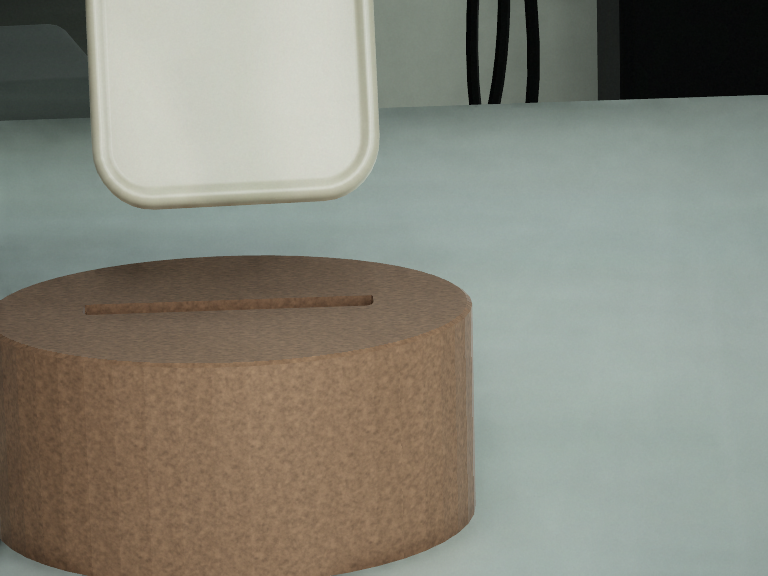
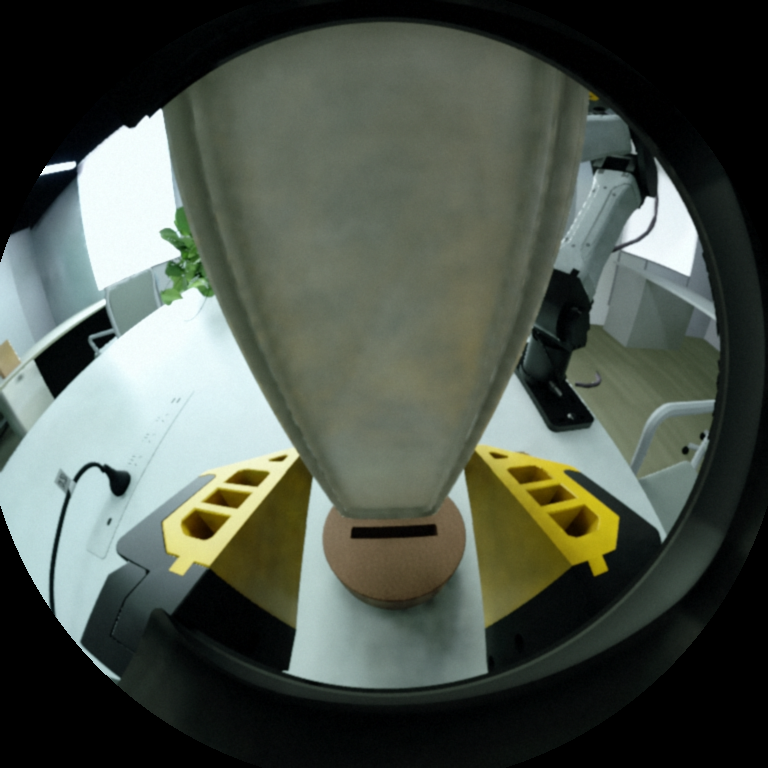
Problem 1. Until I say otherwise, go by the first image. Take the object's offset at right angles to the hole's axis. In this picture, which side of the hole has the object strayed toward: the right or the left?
It has strayed toward the right.
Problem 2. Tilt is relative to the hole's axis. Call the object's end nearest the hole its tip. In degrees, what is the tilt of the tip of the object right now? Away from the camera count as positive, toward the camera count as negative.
-13.7°
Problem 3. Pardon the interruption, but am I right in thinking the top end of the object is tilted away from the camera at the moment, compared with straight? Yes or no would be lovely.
Yes
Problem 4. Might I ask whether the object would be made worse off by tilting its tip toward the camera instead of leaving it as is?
Yes
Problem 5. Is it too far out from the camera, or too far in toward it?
Too far in toward the camera, 3.9 mm.
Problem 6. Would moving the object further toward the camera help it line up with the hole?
No
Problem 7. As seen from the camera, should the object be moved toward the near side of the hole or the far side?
far
